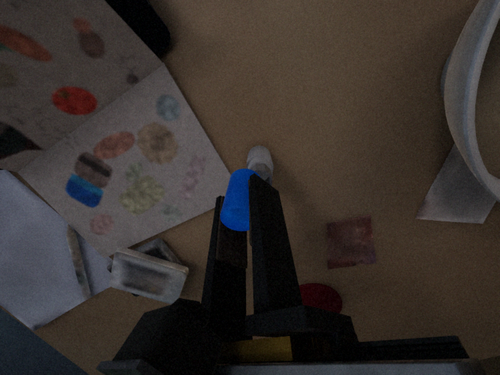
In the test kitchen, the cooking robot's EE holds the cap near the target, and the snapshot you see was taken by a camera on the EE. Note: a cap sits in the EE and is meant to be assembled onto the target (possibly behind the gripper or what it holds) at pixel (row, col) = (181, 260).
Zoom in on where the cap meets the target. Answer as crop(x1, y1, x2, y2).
crop(190, 160, 290, 260)
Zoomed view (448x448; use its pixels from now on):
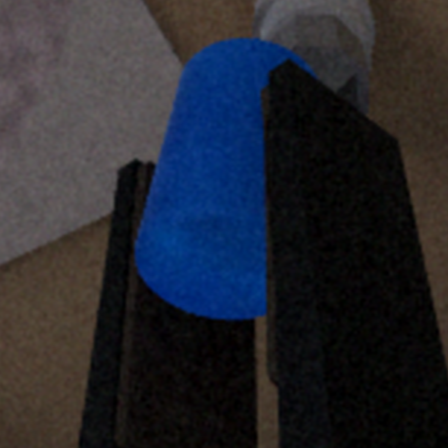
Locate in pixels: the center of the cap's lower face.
(250, 95)
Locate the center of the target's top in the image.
(317, 95)
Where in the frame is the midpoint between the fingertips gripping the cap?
(256, 160)
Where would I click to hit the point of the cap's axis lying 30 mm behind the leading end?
(226, 231)
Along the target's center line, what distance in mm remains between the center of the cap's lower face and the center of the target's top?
4.8 mm
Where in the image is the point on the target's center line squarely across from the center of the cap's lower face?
(318, 105)
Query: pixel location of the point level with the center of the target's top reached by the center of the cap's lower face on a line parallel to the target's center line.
(251, 85)
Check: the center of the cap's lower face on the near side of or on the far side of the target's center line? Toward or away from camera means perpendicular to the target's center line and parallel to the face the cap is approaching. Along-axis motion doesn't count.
Near side
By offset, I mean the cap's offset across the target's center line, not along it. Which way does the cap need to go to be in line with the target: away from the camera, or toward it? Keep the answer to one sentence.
It needs to go away from the camera.
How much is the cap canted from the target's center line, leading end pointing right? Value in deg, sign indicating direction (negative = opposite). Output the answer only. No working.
4
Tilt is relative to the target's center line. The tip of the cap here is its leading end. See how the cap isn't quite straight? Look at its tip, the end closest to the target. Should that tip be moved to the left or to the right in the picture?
Left
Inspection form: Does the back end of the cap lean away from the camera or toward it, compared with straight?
The back end leans 20° away from the camera.
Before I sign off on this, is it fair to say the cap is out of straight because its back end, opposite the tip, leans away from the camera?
Yes
